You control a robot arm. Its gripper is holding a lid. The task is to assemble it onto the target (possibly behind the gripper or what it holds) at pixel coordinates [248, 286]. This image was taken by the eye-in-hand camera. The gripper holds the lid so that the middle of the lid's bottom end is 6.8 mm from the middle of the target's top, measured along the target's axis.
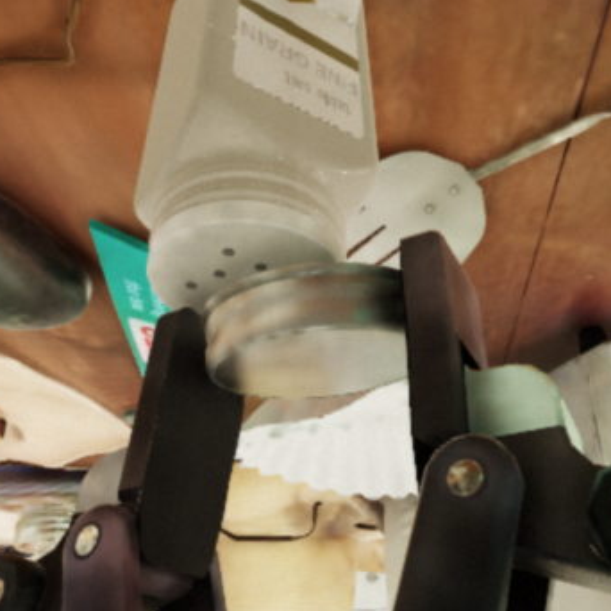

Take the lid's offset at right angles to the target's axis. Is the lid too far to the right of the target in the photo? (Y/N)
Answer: Y
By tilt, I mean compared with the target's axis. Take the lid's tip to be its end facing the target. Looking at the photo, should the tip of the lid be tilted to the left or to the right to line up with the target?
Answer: To the right.
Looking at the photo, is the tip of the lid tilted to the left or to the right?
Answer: To the left.
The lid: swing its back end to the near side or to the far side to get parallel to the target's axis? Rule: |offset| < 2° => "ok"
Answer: Near side
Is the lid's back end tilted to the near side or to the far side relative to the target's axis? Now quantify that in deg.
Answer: Far side, 9°
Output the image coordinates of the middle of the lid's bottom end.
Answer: [318, 313]
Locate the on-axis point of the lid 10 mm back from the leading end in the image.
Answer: [323, 363]
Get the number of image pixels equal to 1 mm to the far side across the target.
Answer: 2.9
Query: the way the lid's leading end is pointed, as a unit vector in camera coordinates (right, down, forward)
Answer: [-0.10, -0.92, 0.38]
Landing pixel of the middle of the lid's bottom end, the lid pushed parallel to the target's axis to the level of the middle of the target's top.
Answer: [318, 284]
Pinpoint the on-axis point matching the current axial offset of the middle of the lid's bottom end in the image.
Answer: [246, 315]
